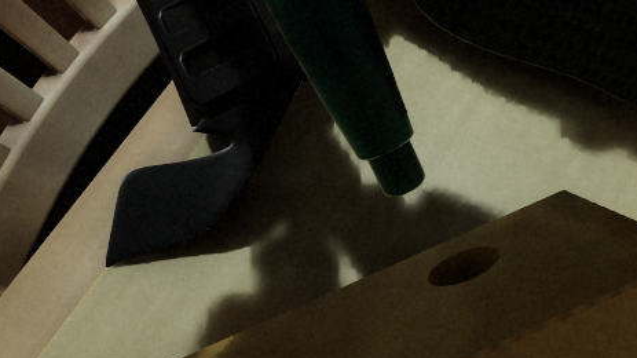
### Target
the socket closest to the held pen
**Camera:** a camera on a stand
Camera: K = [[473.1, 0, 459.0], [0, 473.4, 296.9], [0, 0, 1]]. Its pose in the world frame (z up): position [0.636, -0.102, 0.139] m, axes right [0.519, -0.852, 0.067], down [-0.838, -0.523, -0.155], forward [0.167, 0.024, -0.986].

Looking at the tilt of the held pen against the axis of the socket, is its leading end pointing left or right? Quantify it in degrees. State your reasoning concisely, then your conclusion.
Leading end at (407, 189)
20 mm back along its center line: (351, 73)
If it were straight, that would be at (356, 71)
The difference has a component of 6.0 px left
At about 6.36 px/mm, that's 6.0 / 6.36 = 0.9 mm
Its rear end leans asin(0.9 / 20) = 3° that way, so its leading end points right
Final answer: right, 3°
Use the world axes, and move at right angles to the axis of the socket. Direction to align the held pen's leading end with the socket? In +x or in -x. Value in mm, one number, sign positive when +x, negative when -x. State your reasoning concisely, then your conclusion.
Move right ≈ 3.9 mm, along [0.80, -0.59, 0.13]
Move away from the camera ≈ -8.1 mm, along [0.41, 0.37, -0.84]
x: 3.9 × 0.8 + -8.1 × 0.41 = -0.2 mm
Final answer: -0.2
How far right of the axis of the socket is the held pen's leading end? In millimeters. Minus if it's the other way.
-3.9
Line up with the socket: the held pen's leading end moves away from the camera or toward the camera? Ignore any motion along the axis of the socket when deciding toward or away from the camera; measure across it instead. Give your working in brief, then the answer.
Leading end at (407, 189), socket at (463, 265)
Gap along the axis ≈ 14.2 mm
Pushed straight in, it lands at (437, 258)
Its miss has a component of 16.2 px away from the camera
Scale that way ≈ 2.01 px/mm
Offset = 16.2 / 2.01 = 8.1 mm
Final answer: toward
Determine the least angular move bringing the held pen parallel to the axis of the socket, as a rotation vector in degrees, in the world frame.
[-1, 2, -3]
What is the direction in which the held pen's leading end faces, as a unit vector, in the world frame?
[-0.39, -0.74, -0.55]
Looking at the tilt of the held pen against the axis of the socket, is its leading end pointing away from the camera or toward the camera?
away
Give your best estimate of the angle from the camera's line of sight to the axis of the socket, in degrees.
68°
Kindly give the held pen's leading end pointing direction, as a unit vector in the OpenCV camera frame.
[0.39, 0.80, 0.46]
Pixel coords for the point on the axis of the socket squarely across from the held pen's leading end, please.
(432, 189)
